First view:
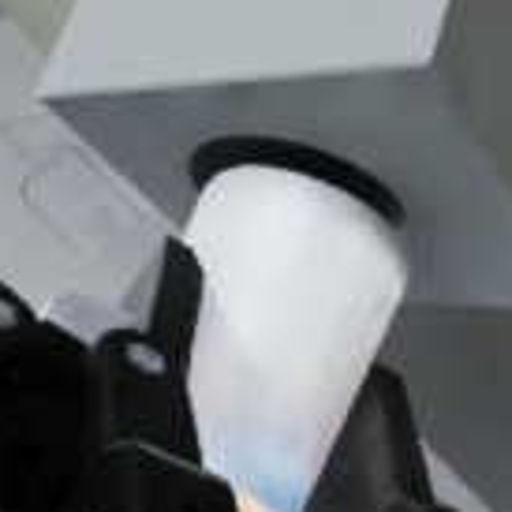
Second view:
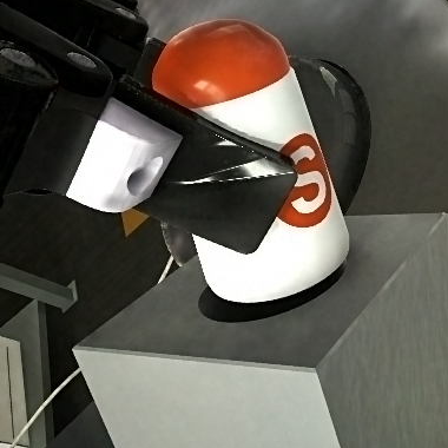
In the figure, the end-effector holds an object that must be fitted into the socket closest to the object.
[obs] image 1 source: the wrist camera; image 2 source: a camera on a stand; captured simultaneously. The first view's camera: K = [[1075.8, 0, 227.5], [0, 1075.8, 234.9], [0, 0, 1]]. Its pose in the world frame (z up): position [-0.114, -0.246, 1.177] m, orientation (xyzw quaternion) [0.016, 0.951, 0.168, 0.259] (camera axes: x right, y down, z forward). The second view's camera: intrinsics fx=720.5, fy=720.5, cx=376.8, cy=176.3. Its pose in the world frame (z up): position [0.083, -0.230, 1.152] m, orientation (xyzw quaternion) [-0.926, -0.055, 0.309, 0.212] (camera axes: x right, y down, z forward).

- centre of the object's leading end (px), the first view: (308, 228)
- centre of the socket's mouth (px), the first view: (296, 200)
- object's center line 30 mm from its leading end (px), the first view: (234, 395)
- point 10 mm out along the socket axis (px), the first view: (277, 255)
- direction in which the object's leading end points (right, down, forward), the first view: [0.39, -0.83, 0.40]
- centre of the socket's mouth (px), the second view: (272, 280)
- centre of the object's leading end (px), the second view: (280, 261)
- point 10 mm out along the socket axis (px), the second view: (260, 242)
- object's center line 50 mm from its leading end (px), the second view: (217, 63)
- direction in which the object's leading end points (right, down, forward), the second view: [0.21, 0.89, 0.40]
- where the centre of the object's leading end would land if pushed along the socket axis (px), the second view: (282, 270)
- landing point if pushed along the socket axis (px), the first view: (312, 215)

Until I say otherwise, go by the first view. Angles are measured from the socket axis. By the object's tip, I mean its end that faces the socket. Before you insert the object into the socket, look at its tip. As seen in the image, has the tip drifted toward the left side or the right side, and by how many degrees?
The right side, 5 degrees

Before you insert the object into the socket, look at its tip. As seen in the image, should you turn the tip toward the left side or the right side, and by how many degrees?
The left side, 5 degrees

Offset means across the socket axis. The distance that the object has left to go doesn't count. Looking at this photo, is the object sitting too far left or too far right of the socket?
It's sitting too far right.

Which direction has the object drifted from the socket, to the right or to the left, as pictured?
It has drifted to the right.

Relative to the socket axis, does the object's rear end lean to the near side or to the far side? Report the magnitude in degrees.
near side, 1°

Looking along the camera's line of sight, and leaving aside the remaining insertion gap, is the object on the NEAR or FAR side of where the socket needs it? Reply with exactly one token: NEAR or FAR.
FAR

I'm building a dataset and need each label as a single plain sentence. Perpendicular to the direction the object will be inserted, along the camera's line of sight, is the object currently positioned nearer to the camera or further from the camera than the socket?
It is positioned further from the camera.
